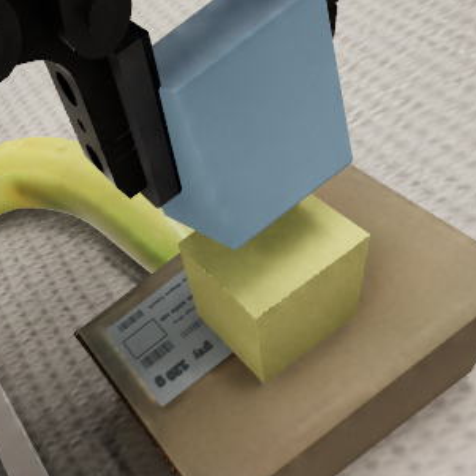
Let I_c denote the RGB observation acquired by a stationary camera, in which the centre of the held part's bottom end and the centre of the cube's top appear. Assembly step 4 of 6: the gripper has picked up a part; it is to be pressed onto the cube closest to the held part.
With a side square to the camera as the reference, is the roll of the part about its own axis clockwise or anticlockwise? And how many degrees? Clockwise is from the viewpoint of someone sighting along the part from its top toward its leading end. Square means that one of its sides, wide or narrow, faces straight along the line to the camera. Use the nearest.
28° anticlockwise
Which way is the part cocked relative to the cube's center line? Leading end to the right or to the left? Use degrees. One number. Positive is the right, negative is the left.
11
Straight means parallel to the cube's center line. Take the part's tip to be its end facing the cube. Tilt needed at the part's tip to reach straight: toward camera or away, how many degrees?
Away, 15°
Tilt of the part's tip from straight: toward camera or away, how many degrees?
Toward, 15°
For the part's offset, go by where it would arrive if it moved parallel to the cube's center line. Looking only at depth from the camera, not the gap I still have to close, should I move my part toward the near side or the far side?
Toward the near side.
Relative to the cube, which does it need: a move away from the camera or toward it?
toward
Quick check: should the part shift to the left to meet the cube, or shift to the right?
It should shift to the right.
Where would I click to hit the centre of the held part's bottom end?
(250, 191)
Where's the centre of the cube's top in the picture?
(266, 239)
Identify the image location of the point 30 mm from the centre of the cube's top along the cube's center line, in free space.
(258, 140)
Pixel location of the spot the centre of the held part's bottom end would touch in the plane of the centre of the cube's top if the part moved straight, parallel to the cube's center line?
(254, 227)
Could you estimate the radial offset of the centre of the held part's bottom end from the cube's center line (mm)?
5.4
